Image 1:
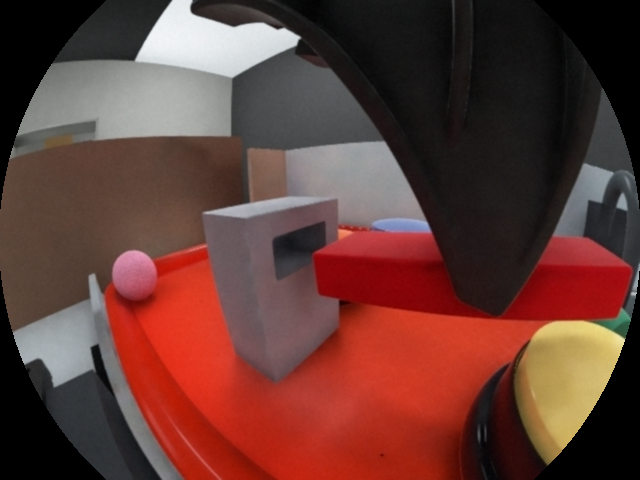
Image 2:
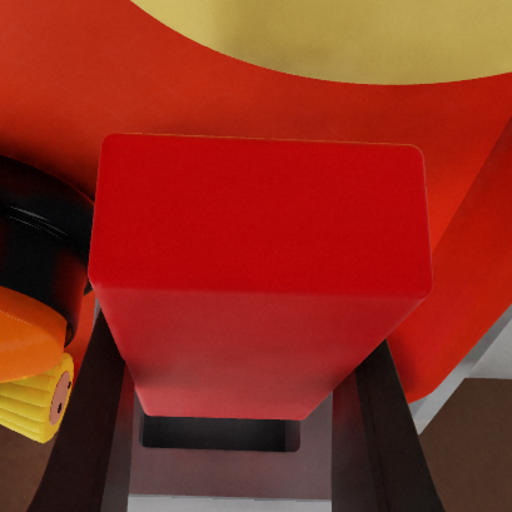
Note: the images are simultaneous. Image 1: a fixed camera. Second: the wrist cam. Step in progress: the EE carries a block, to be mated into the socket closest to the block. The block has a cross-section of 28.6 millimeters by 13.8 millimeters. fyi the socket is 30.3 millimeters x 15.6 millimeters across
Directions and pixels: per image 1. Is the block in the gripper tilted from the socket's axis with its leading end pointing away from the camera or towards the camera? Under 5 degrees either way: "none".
none
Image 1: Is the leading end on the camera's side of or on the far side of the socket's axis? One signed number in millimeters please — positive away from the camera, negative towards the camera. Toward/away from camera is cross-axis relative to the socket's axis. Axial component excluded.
1
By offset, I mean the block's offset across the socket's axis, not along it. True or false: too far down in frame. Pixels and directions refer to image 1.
True
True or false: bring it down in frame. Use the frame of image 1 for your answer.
False
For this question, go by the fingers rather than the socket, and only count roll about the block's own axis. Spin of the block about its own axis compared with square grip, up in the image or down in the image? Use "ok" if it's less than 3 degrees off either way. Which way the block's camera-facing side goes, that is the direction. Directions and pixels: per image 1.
ok
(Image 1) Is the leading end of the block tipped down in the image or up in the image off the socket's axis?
Down
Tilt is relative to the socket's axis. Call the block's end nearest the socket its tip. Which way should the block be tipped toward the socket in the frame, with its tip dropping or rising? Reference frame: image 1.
rising
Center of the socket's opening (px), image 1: (303, 248)
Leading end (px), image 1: (337, 259)
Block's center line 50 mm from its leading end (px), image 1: (495, 270)
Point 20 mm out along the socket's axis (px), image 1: (350, 257)
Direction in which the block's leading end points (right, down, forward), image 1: [-0.82, -0.03, 0.57]
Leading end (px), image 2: (226, 377)
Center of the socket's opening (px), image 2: (220, 406)
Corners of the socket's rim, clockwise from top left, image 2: (144, 362), (299, 368), (300, 452), (137, 447)
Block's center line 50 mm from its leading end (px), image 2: (240, 314)
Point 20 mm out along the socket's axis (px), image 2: (227, 379)
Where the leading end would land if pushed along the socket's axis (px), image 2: (221, 398)
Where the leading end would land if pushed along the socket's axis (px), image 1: (303, 252)
